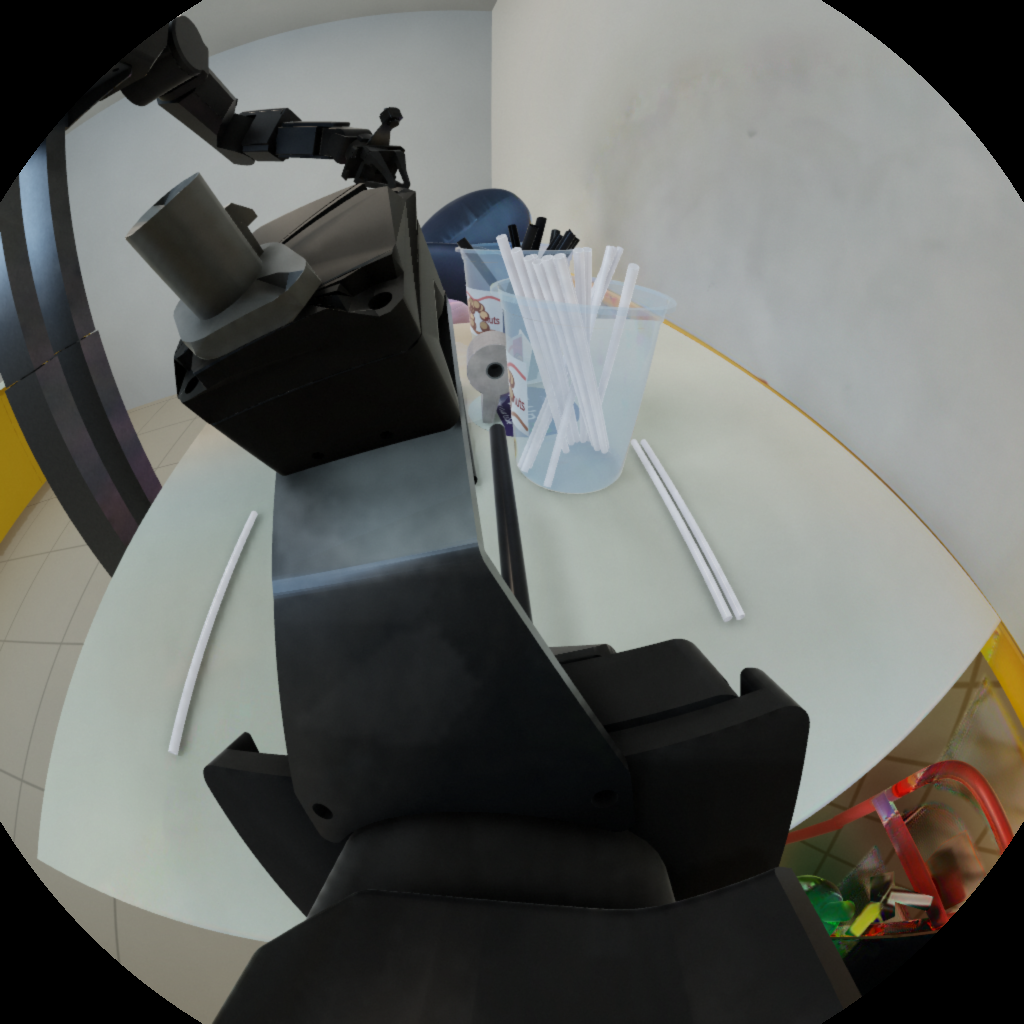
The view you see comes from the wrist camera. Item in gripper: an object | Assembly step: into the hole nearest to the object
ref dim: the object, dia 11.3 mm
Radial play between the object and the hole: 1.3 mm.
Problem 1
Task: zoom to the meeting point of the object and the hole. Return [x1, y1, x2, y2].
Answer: [370, 320, 540, 490]
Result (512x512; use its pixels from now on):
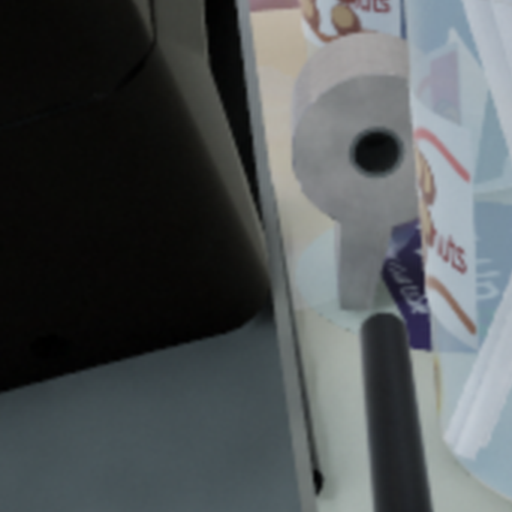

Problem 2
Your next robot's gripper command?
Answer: Shift the object 6 mm to the right. Then push it straight in.
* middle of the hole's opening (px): (376, 152)
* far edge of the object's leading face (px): (386, 355)
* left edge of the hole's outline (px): (354, 156)
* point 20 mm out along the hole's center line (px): (381, 177)
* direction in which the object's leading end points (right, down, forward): [-0.08, -0.65, 0.75]

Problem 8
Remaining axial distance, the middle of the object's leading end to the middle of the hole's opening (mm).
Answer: Hard to tell from this far: probably 89 to 129 mm. A closer look would settle it.
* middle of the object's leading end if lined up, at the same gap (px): (408, 330)
